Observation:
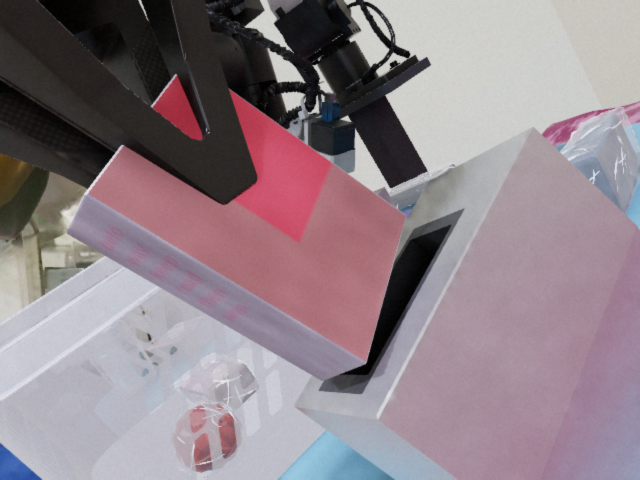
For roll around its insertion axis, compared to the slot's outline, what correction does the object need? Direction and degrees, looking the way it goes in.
Clockwise 15°
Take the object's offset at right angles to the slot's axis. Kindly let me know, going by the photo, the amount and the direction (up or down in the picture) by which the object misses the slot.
Down, 3.4 mm
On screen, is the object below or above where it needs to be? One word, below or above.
below
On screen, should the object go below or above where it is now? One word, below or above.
above
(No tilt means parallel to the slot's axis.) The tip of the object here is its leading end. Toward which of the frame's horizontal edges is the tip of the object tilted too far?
Toward the top edge
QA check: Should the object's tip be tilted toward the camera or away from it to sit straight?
The tip should be tilted 5° toward the camera.
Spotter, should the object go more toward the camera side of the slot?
No
